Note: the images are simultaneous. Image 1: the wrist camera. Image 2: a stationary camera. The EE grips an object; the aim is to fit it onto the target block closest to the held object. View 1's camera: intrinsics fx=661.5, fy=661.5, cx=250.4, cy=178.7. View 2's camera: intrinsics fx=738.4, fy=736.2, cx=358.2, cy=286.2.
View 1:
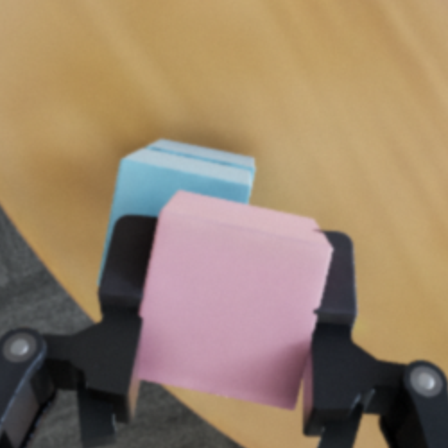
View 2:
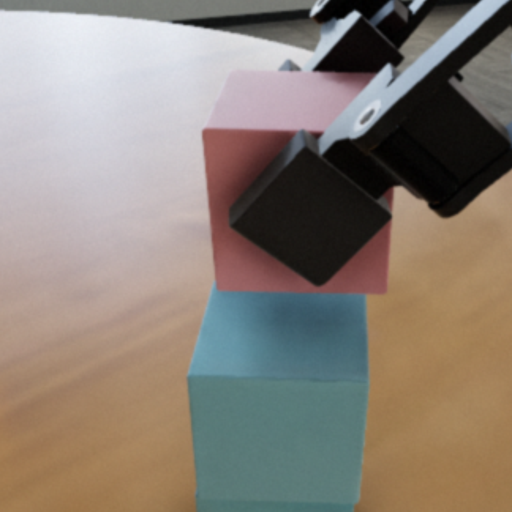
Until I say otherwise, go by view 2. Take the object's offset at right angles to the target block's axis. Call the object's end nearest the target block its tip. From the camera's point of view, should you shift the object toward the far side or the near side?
The near side

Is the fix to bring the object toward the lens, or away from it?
Toward the lens, 14.2 mm.

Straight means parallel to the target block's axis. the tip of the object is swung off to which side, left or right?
right

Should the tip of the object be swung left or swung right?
It should be swung left.

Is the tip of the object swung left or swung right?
It's swung right.

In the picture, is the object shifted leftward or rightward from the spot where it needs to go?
It's shifted rightward.
